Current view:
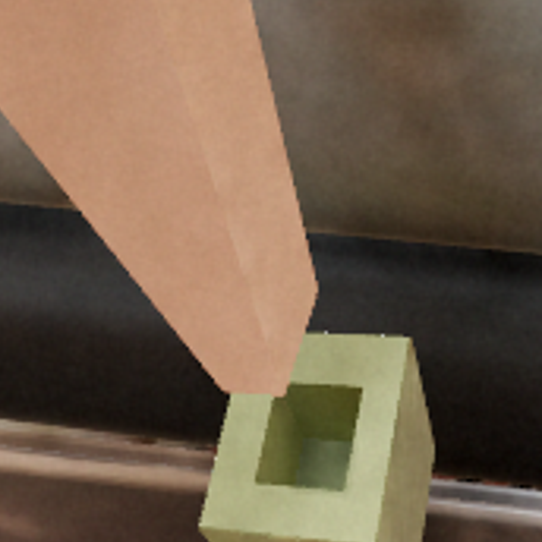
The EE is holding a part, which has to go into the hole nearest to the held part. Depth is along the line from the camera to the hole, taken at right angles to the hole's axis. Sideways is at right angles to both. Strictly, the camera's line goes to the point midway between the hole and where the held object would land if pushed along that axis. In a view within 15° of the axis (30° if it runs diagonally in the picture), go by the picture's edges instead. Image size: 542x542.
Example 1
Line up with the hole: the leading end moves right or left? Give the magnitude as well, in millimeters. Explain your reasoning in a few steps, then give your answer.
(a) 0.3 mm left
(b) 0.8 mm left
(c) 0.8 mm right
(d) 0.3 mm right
Leading end at [271, 340], hole at [309, 434]
Gap along the axis ≈ 27.2 mm
Pushed straight in, it lands at [314, 433]
Its miss has a component of 5.0 px right
Scale that way ≈ 6.45 px/mm
Offset = 5.0 / 6.45 = 0.8 mm
Answer: b

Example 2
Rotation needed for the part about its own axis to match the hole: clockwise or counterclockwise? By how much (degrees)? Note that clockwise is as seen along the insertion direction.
3 deg counterclockwise

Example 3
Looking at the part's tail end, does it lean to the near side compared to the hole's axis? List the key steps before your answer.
If it were straight, the part would be seen about 35° from end-on
It's seen about 42° from end-on
Its tail end leans 42 - 35 = 7° to the far side, so its leading end points to the near side
Answer: No
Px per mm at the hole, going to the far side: 5.6
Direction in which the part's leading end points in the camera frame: [0.30, 0.50, 0.81]
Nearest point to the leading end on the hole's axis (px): [266, 342]
